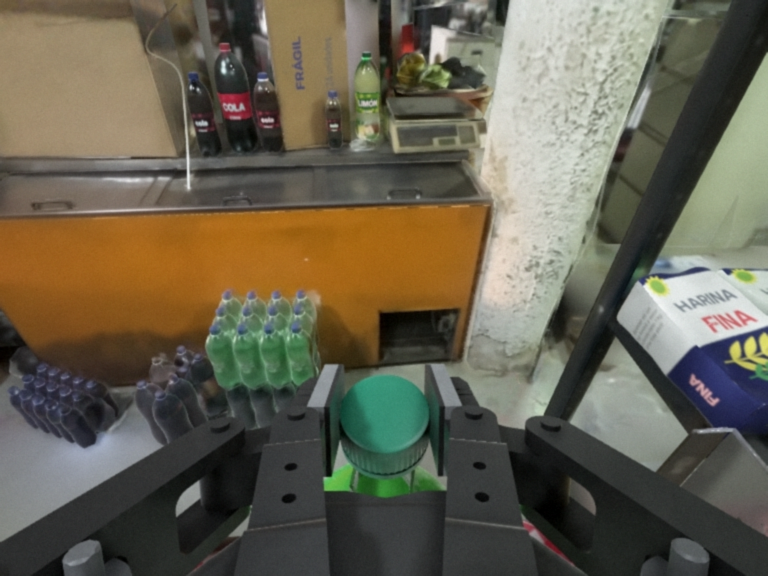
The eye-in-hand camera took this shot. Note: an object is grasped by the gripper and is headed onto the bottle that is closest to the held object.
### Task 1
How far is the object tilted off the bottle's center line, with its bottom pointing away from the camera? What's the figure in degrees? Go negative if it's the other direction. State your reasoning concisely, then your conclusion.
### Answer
If it were straight, the object would be seen about 33° from end-on
It's seen about 30° from end-on
Its top leans 33 - 30 = 3° nearer to the camera, so its bottom points further from the camera
Answer: 3
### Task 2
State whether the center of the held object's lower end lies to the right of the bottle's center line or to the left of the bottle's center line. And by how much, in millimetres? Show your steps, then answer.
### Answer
Bottom at [384, 435], bottle at [382, 477]
Gap along the axis ≈ 23.9 mm
Pushed straight on, it lands at [383, 470]
Its miss has a component of 0.9 px to the right
Scale that way ≈ 2.57 px/mm
Offset = 0.9 / 2.57 = 0.4 mm
Answer: right, 0.4 mm
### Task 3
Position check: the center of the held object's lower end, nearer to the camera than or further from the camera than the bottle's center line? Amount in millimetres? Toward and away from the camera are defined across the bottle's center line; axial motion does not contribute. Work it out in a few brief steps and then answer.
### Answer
Bottom at [384, 435], bottle at [382, 477]
Gap along the axis ≈ 23.9 mm
Pushed straight on, it lands at [383, 470]
Its miss has a component of 7.4 px further from the camera
Scale that way ≈ 2.49 px/mm
Offset = 7.4 / 2.49 = 3.0 mm
Answer: further, 3.0 mm
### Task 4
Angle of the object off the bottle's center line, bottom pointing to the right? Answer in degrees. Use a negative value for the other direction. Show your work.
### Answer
Bottom at [384, 435]
10 mm back along its center line: [384, 420]
If it were straight, that would be at [385, 418]
The difference has a component of 0.5 px to the left
At about 2.93 px/mm, that's 0.5 / 2.93 = 0.2 mm
Its top leans asin(0.2 / 10) = 1° that way, so its bottom points to the right
Answer: 1
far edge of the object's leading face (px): [385, 398]
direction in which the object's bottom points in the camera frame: [0.00, 0.77, 0.64]
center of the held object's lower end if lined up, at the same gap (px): [383, 443]
